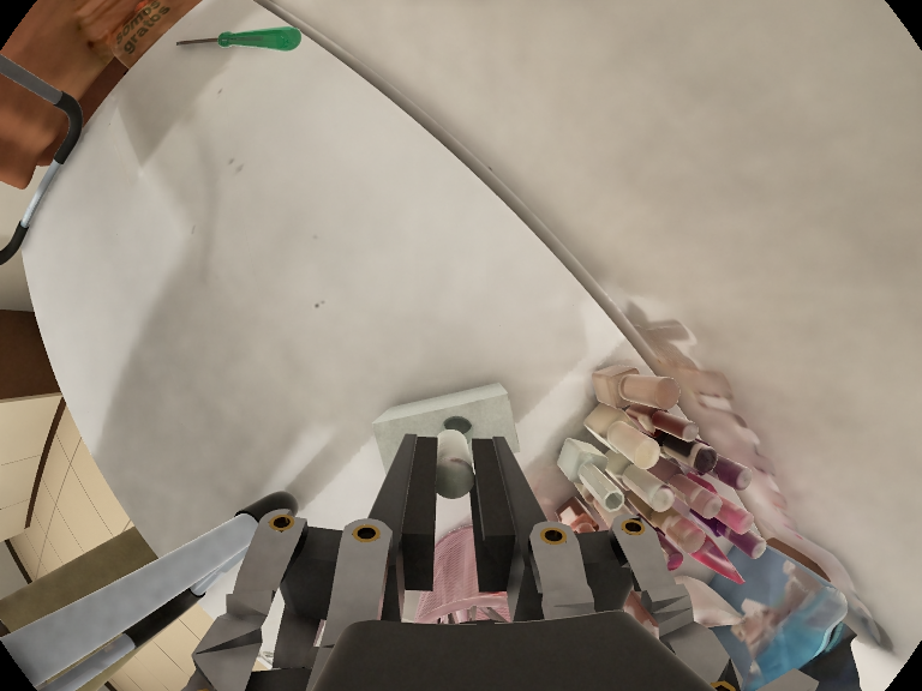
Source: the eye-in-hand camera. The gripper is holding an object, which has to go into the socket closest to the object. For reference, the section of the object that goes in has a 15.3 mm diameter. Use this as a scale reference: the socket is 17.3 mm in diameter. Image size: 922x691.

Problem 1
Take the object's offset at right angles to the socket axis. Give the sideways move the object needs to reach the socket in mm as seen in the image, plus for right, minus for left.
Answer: +2 mm
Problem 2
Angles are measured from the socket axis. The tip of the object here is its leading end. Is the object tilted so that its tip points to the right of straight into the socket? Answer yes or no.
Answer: no
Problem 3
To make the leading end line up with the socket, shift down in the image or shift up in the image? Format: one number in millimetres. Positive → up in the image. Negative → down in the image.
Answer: 0
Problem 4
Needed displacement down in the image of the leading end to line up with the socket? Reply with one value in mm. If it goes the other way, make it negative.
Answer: 0
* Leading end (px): (450, 444)
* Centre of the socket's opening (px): (456, 432)
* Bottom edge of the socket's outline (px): (456, 448)
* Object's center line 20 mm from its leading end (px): (452, 456)
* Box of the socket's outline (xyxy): [440, 416, 473, 447]
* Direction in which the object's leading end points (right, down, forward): [-0.06, 0.02, 1.00]
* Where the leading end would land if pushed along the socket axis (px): (452, 432)
